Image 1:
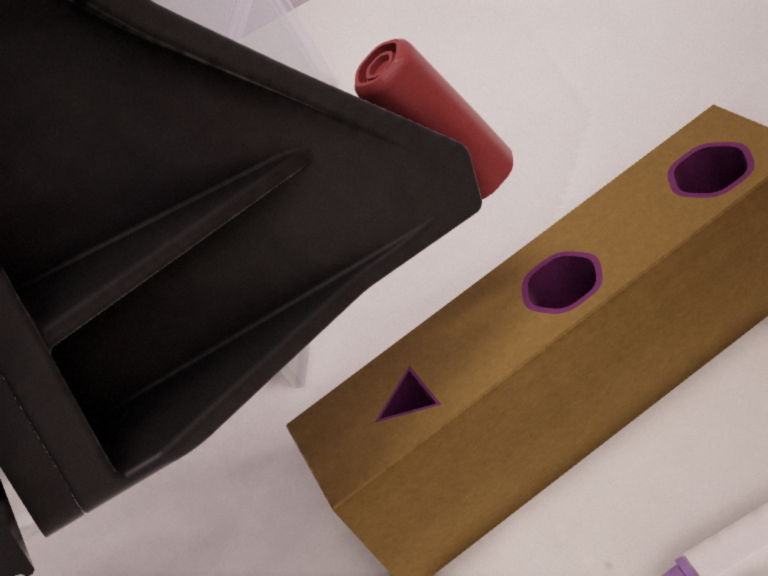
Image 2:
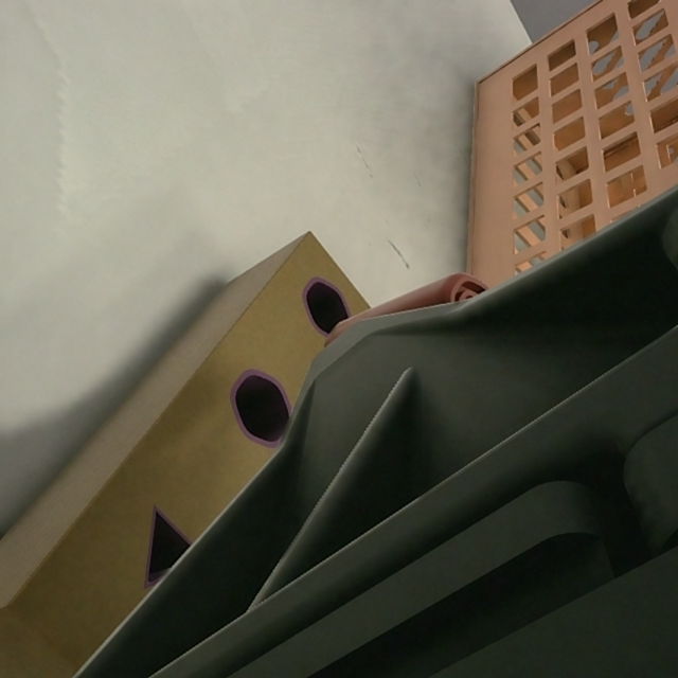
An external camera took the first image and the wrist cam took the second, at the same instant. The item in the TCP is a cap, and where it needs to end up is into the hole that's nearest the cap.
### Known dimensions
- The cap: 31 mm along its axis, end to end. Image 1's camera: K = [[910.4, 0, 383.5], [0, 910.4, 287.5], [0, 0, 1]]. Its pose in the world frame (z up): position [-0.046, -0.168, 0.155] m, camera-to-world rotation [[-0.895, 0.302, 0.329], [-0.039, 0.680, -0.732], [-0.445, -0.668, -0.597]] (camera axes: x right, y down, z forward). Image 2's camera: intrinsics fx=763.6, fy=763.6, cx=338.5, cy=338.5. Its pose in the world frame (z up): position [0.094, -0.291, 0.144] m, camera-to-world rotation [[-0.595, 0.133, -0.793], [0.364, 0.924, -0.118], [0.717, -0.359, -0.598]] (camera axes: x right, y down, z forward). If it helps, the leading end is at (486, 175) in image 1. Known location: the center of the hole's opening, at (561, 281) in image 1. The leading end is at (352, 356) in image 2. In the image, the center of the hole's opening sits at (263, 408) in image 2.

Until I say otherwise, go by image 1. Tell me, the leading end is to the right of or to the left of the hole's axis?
left
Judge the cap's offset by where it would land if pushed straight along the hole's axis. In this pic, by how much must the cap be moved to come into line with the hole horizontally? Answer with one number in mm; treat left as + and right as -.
-3.7 mm
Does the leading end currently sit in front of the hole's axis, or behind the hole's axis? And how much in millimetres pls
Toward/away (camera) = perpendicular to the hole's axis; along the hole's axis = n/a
behind, 2.2 mm
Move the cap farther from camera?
No
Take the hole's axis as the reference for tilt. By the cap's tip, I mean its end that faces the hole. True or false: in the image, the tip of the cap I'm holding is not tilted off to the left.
True
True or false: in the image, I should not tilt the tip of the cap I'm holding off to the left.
False
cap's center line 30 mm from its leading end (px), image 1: (379, 64)
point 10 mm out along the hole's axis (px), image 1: (544, 246)
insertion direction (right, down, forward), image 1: [0.44, 0.67, 0.60]
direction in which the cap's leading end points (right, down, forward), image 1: [0.64, 0.53, 0.56]
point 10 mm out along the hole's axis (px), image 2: (296, 392)
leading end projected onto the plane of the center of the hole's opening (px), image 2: (247, 405)
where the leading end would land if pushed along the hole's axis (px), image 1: (541, 283)
